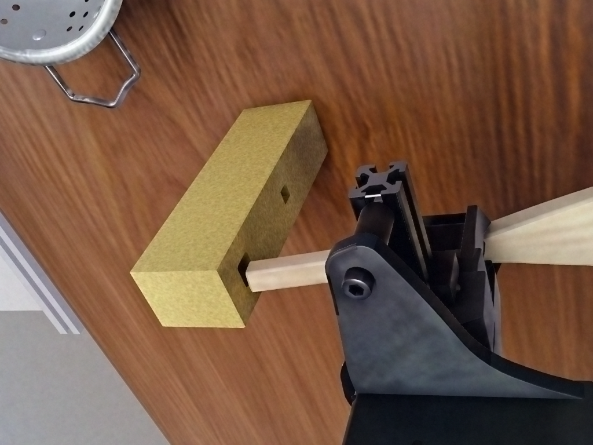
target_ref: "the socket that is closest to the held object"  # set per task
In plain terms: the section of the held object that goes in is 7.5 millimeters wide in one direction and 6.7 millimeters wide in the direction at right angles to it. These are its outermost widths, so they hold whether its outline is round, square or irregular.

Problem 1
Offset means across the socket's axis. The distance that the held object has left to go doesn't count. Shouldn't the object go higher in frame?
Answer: Yes
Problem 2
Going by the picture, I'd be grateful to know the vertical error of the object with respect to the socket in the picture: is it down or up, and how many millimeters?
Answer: Down, 2 mm
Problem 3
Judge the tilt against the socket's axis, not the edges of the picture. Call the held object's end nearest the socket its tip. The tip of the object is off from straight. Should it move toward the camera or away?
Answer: away
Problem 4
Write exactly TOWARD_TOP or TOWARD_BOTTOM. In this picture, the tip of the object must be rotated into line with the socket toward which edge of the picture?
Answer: TOWARD_TOP
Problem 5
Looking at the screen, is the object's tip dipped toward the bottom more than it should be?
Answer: Yes
